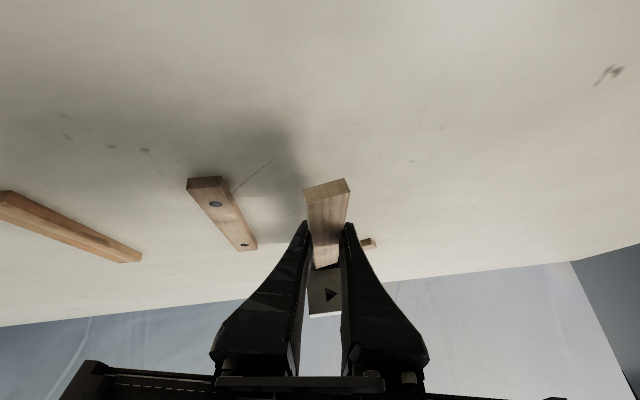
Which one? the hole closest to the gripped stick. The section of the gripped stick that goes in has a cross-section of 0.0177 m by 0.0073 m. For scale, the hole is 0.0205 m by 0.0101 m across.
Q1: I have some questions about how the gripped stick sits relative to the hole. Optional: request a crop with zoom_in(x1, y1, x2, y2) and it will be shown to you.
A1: zoom_in(290, 200, 390, 300)
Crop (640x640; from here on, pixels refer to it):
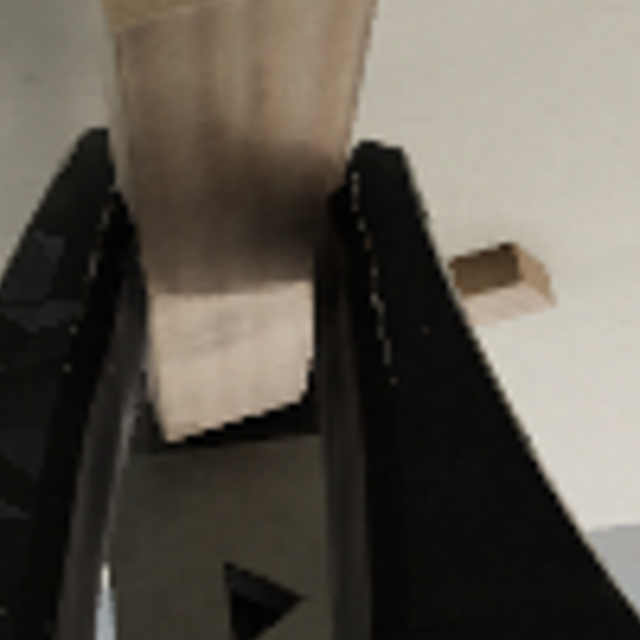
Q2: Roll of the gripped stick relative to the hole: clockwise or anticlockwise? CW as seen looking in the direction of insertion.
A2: Anticlockwise
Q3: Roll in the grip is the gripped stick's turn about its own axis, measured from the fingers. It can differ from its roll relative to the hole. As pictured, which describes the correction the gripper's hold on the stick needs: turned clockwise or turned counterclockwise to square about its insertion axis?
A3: It needs to be turned clockwise.
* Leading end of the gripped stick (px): [225, 393]
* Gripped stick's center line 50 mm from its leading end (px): [228, 259]
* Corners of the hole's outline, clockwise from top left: [141, 363], [305, 344], [317, 425], [149, 445]
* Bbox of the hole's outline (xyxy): [141, 344, 317, 445]
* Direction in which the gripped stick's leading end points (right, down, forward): [0.01, 0.47, 0.88]
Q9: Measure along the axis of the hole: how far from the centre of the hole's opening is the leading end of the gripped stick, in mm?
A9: Hard to tell from nearly end-on: roughly 0 to 16 mm. A side view would help.
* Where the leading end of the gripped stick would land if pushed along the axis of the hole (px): [225, 394]
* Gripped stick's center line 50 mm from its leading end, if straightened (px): [237, 257]
